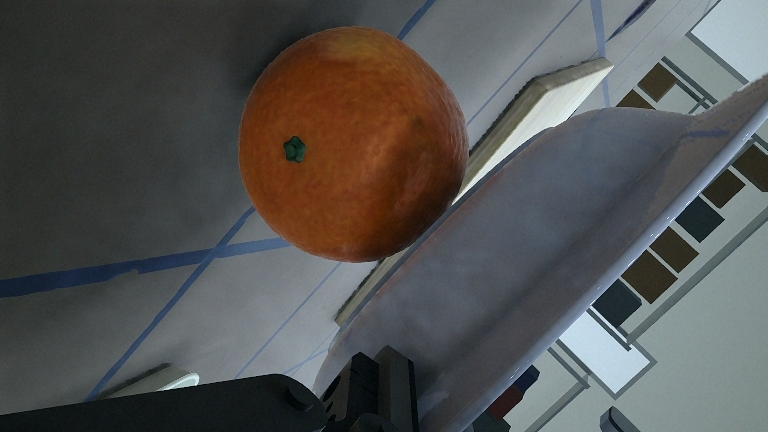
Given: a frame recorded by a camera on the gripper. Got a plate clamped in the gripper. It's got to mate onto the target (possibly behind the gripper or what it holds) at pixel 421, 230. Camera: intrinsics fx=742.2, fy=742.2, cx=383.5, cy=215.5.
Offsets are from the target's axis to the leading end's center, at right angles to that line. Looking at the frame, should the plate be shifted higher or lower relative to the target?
Lower
